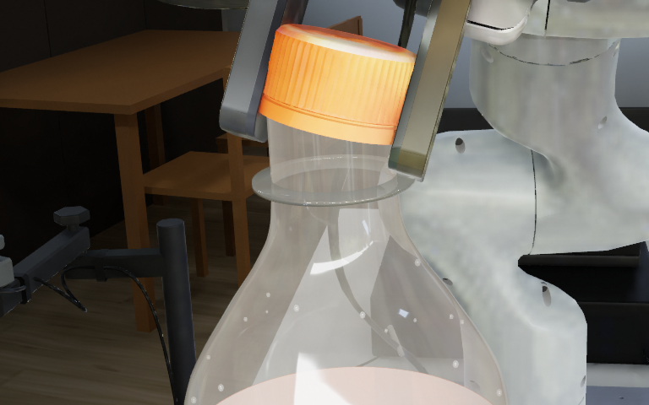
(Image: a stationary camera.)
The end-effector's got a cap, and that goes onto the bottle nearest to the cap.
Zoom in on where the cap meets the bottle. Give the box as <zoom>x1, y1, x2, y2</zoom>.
<zoom>160, 0, 500, 340</zoom>
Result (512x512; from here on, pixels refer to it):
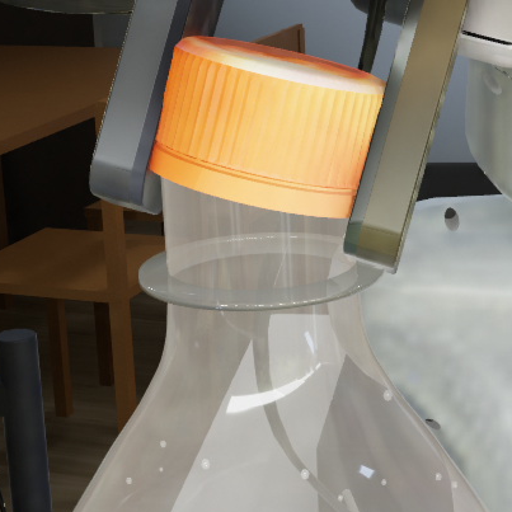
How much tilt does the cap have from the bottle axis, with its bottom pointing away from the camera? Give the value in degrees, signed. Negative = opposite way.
-4
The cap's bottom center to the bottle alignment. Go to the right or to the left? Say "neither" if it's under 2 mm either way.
neither
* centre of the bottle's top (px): [261, 261]
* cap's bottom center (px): [256, 186]
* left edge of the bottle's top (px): [137, 267]
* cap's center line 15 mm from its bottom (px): [281, 73]
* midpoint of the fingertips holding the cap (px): [243, 236]
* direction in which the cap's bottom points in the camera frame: [-0.21, 0.95, 0.24]
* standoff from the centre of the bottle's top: 10.4 mm
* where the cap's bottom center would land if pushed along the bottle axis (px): [260, 262]
